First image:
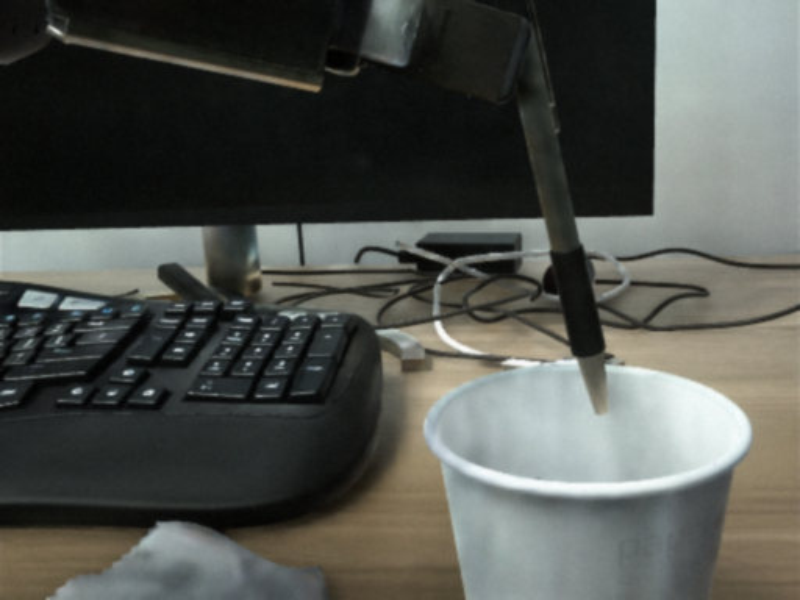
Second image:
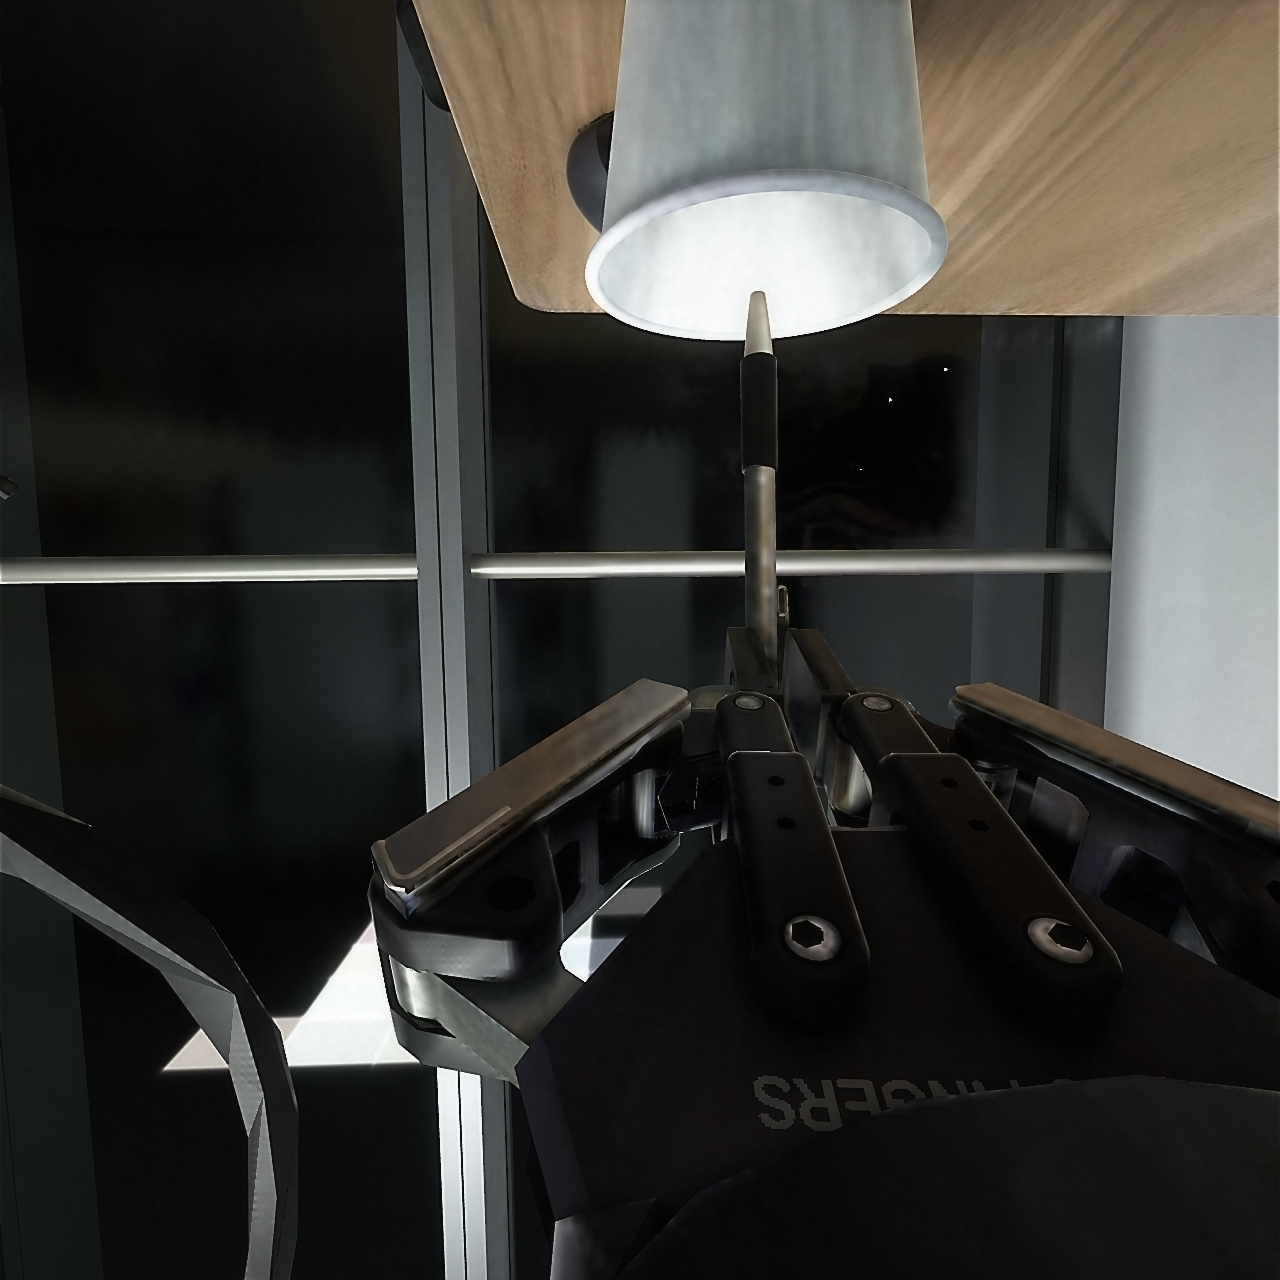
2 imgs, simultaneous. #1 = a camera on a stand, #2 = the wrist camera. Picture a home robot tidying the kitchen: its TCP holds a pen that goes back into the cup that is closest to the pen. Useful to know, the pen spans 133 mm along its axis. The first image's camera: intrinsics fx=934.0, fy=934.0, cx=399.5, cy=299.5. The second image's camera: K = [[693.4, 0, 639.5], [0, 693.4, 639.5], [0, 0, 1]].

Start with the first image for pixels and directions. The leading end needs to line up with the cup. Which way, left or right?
Left
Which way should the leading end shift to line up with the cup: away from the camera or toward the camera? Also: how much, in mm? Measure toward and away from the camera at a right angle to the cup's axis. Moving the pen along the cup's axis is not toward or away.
Toward, 1 mm
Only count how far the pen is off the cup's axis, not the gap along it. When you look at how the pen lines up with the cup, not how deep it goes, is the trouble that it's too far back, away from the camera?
Yes
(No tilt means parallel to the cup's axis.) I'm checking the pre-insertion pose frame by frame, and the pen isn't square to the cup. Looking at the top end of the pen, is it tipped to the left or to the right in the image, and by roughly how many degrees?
To the left, about 11.5°
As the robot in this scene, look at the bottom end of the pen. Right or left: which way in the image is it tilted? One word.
right
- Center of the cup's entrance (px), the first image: (582, 416)
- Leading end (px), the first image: (602, 411)
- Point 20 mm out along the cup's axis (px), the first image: (582, 348)
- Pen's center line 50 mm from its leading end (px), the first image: (564, 242)
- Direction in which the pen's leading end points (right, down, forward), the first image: [0.26, 0.93, 0.26]
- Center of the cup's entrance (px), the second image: (758, 282)
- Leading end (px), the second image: (757, 295)
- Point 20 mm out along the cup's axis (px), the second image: (758, 362)
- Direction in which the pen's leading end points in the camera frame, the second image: [0.01, -0.99, 0.12]
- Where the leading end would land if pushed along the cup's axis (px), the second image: (757, 291)
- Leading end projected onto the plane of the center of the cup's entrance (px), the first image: (602, 415)
